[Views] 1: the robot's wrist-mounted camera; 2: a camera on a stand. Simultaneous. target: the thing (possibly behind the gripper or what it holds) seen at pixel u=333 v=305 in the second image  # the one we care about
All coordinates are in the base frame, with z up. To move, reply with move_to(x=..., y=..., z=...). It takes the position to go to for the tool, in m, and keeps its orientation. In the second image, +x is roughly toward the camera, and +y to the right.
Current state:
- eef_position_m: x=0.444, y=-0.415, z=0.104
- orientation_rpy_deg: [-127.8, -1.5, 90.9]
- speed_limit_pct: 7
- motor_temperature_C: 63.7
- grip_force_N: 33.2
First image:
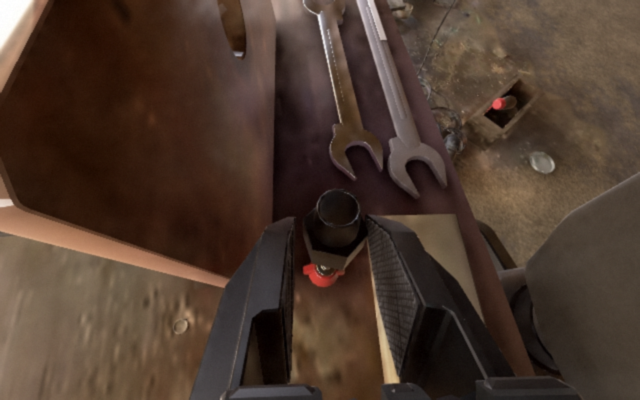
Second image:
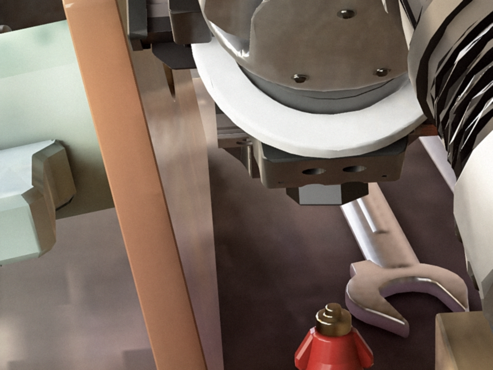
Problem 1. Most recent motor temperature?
63.7 C
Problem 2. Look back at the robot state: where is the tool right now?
x=0.444, y=-0.415, z=0.104
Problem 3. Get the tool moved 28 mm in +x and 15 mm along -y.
move_to(x=0.472, y=-0.430, z=0.104)
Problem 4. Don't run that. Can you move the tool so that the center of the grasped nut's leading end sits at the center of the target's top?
move_to(x=0.446, y=-0.414, z=0.068)
